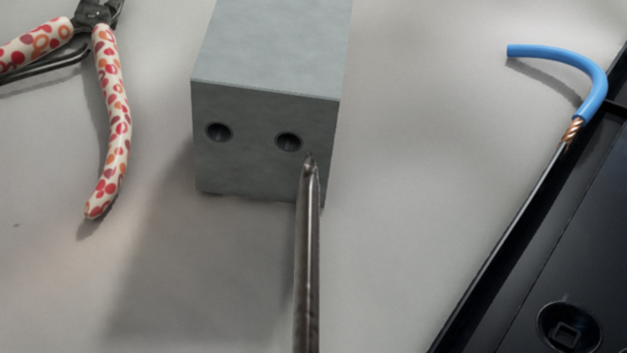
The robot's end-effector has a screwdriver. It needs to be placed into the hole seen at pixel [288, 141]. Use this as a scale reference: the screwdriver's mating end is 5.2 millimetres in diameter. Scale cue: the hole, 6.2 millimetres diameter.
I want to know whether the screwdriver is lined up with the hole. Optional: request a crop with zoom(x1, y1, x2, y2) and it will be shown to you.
zoom(220, 20, 430, 230)
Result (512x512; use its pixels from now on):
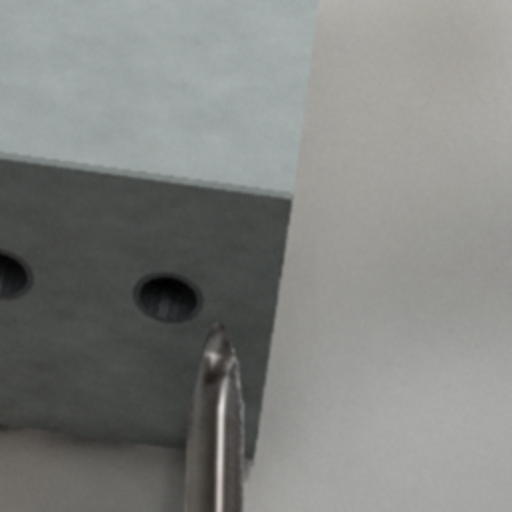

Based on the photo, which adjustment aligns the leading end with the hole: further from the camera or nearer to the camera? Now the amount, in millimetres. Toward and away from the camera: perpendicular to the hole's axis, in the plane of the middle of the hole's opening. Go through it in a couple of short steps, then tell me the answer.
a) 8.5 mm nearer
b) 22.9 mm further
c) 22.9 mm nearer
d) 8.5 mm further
Leading end at (217, 327), hole at (168, 298)
Gap along the axis ≈ 11.2 mm
Pushed straight in, it lands at (230, 249)
Its miss has a component of 58.5 px nearer to the camera
Scale that way ≈ 6.88 px/mm
Offset = 58.5 / 6.88 = 8.5 mm
So: d

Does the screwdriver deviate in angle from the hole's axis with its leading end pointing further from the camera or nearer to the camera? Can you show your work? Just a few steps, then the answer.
If it were straight, the screwdriver would be seen about 46° from end-on
It's seen about 42° from end-on
Its rear end leans 46 - 42 = 4° nearer to the camera, so its leading end points further from the camera
So: Further

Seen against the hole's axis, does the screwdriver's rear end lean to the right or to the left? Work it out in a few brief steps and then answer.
Leading end at (217, 327)
10 mm back along its center line: (216, 398)
If it were straight, that would be at (205, 403)
The difference has a component of 9.9 px to the right
At about 10.58 px/mm, that's 9.9 / 10.58 = 0.9 mm
Its rear end leans asin(0.9 / 10) = 5° that way, so its leading end points to the left
So: Right
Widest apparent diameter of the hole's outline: 59 px
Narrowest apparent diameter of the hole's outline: 40 px
